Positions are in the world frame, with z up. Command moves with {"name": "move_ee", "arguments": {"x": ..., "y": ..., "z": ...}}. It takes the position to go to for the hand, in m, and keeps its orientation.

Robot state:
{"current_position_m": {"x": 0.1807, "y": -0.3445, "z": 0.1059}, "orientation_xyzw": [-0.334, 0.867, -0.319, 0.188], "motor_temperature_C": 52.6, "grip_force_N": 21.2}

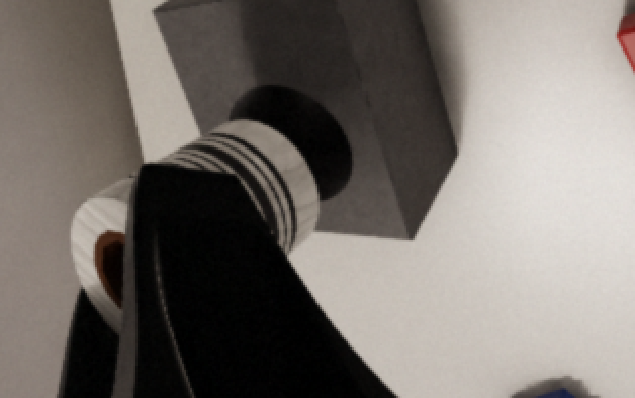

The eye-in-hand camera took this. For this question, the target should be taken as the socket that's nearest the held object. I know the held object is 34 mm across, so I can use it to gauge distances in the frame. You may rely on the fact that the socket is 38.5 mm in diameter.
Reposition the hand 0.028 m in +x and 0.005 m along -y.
{"name": "move_ee", "arguments": {"x": 0.2087, "y": -0.3495, "z": 0.1059}}

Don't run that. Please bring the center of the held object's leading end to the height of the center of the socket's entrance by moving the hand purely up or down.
{"name": "move_ee", "arguments": {"x": 0.1807, "y": -0.3445, "z": 0.0782}}

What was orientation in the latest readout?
[-0.334, 0.867, -0.319, 0.188]
